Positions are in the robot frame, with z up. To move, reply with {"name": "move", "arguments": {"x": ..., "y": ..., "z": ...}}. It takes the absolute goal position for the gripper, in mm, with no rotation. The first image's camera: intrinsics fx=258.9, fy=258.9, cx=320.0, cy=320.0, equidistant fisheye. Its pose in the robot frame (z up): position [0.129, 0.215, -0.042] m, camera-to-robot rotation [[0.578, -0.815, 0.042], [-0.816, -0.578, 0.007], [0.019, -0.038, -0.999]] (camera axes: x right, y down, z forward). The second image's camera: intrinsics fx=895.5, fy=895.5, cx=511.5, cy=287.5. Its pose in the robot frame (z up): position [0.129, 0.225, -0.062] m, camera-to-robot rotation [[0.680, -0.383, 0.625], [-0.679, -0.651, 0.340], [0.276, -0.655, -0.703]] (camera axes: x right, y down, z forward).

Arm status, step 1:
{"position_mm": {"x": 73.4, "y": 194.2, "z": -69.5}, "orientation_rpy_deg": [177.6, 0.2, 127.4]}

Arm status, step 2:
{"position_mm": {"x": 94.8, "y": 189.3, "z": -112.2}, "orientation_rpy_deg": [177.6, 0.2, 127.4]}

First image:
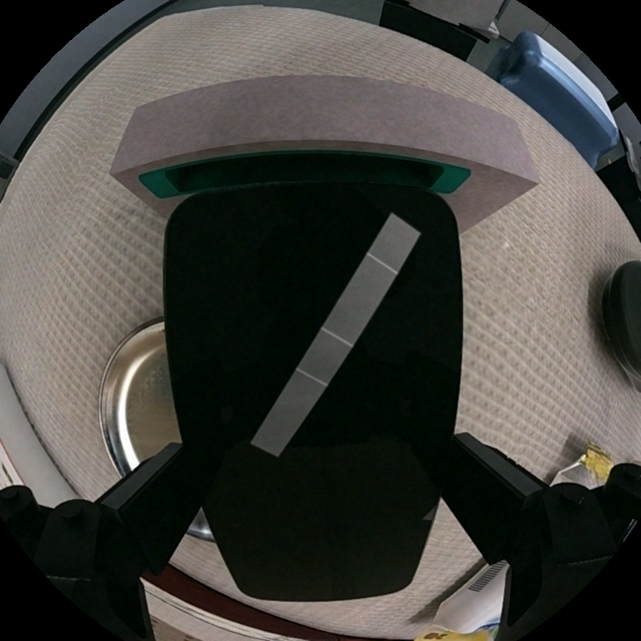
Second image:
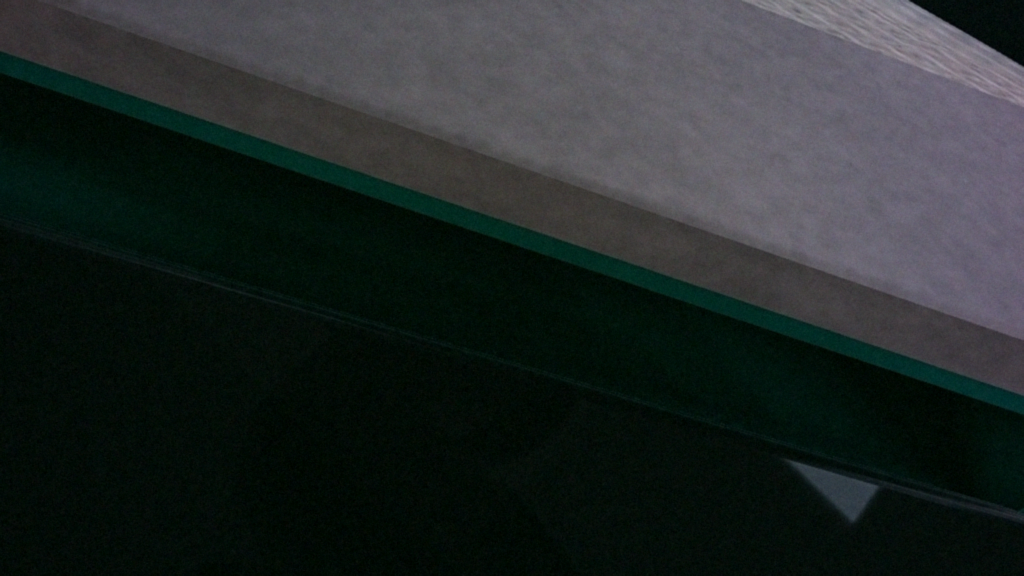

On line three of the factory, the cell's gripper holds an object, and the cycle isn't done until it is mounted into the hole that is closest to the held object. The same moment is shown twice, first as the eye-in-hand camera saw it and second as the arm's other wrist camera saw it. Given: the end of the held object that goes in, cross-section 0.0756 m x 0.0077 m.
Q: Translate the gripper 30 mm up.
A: {"name": "move", "arguments": {"x": 94.8, "y": 189.3, "z": -82.2}}

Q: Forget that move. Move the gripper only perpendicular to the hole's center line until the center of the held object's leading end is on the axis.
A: {"name": "move", "arguments": {"x": 93.7, "y": 190.7, "z": -117.5}}

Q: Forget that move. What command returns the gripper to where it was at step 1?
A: {"name": "move", "arguments": {"x": 73.4, "y": 194.2, "z": -69.5}}
